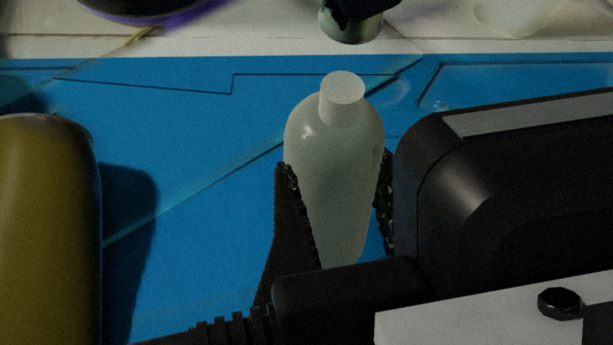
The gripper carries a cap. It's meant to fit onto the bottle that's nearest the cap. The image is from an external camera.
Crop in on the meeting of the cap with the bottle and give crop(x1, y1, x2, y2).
crop(260, 0, 430, 170)
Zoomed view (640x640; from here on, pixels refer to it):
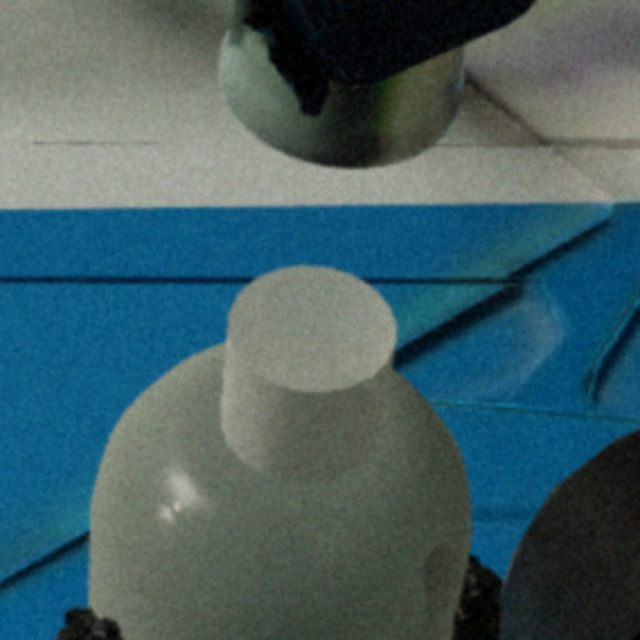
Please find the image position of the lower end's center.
(339, 86)
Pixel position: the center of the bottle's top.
(312, 327)
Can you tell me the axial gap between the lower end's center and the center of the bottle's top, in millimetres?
15.2
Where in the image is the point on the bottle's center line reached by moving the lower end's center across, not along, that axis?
(332, 154)
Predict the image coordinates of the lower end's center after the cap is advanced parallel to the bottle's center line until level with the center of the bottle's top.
(319, 260)
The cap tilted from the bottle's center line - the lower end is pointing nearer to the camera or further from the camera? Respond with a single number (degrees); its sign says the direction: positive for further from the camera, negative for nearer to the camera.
-3
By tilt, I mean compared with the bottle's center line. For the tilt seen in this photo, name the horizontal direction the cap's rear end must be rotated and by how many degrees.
Left, 3°
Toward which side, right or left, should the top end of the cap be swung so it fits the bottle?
left
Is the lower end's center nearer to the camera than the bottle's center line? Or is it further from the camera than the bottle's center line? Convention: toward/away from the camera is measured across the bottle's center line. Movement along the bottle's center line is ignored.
further
